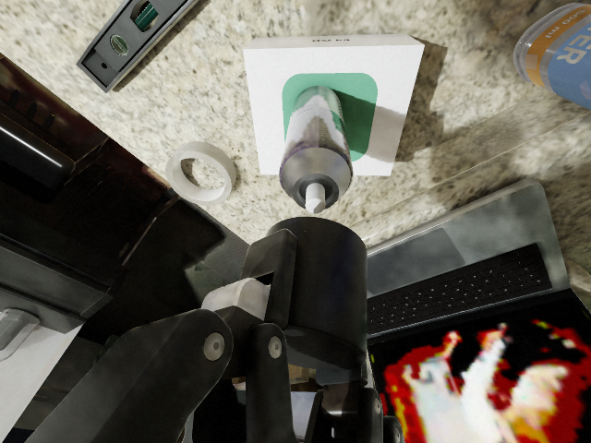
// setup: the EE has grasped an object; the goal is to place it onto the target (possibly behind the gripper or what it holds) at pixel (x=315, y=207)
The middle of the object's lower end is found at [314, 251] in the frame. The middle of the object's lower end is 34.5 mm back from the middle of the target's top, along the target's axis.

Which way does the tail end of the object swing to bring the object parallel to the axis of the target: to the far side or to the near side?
near side

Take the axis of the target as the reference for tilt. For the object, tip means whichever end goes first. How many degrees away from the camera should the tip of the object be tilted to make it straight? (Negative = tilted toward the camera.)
5°

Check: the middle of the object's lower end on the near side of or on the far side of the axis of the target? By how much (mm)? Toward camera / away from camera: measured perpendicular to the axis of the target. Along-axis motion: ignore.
far side, 0.3 mm

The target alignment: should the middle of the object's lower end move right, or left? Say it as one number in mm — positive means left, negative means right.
-0.3

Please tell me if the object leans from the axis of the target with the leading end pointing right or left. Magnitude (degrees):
right, 7°

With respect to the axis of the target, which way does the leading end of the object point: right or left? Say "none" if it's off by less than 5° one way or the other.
right
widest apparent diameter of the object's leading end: 103 px
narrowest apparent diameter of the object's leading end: 60 px
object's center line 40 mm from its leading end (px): [300, 332]
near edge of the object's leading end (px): [314, 216]
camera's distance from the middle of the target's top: 15.4 cm
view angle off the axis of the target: 40°
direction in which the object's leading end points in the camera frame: [0.18, -0.73, 0.66]
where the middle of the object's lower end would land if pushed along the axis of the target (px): [314, 207]
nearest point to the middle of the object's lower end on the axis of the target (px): [314, 251]
